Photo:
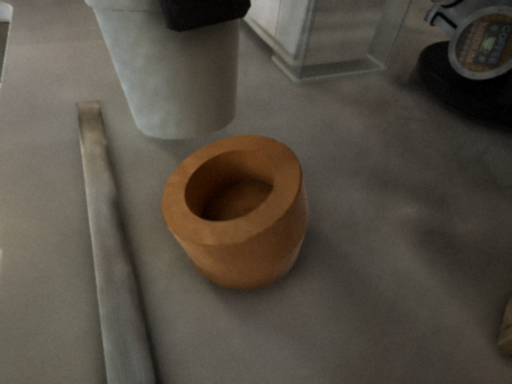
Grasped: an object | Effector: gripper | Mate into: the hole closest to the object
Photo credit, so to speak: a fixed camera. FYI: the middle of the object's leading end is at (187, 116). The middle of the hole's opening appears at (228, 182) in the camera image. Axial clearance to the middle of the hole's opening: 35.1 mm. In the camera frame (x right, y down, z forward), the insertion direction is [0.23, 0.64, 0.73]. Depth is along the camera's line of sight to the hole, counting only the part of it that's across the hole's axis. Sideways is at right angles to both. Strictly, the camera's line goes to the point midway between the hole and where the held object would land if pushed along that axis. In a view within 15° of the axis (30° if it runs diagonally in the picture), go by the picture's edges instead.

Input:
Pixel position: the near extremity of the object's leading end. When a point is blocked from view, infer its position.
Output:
(198, 138)
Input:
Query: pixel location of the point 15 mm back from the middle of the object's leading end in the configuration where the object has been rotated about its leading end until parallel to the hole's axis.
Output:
(170, 80)
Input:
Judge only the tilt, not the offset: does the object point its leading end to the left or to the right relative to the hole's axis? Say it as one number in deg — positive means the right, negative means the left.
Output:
-15
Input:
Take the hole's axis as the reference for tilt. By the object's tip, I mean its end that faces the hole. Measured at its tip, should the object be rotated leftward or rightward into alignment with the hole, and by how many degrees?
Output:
Rightward, 15°
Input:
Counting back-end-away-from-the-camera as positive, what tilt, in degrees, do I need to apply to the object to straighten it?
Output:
-6 degrees
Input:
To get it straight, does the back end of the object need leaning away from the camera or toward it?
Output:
Toward the camera
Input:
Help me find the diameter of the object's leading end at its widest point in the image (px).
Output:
101
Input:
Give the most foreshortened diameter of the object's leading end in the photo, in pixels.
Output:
42
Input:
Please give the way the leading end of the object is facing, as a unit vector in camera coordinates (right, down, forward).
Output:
[0.02, 0.79, 0.61]
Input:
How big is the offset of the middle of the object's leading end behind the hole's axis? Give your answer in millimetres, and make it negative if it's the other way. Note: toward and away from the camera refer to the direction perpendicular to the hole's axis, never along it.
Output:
4.6
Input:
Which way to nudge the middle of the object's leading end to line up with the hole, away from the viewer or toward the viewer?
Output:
toward
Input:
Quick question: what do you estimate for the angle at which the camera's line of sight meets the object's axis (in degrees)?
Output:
66
